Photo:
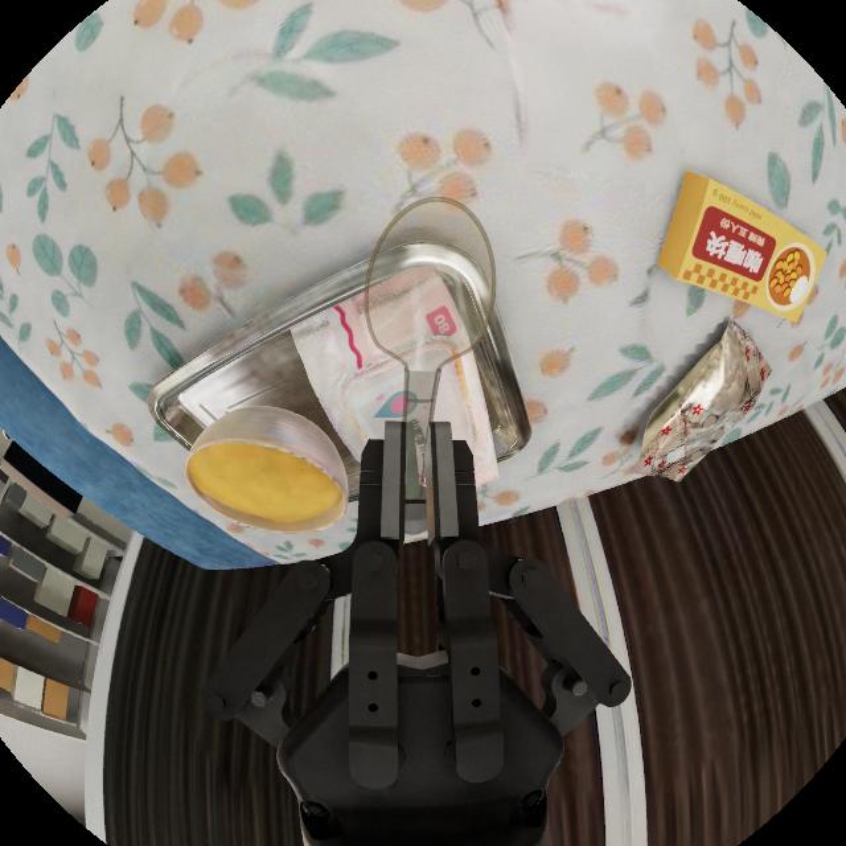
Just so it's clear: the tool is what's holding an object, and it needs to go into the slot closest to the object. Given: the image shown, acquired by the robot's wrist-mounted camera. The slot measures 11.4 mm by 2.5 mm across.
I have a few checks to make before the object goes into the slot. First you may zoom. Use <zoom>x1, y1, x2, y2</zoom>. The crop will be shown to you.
<zoom>330, 420, 470, 560</zoom>
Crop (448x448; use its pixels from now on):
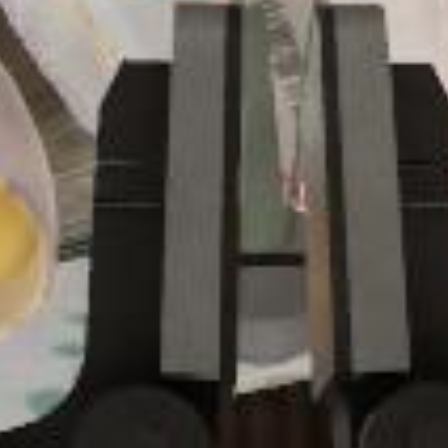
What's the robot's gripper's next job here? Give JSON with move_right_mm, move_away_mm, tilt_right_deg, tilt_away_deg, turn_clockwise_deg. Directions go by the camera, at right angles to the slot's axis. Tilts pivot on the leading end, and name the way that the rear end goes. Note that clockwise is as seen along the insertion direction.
{"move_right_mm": 2.1, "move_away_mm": -0.3, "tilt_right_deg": 0, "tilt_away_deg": 7, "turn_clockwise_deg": -1}
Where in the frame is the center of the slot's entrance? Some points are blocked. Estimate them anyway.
(267, 259)
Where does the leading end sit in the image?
(253, 250)
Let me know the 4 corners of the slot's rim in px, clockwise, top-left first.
(227, 252), (305, 251), (306, 266), (228, 267)
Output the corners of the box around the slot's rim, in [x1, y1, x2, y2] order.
[227, 251, 306, 267]
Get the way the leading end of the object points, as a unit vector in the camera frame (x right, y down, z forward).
[-0.07, 0.58, 0.81]
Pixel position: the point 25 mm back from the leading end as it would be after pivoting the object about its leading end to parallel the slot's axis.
(263, 150)
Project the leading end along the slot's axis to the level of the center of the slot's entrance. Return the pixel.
(252, 256)
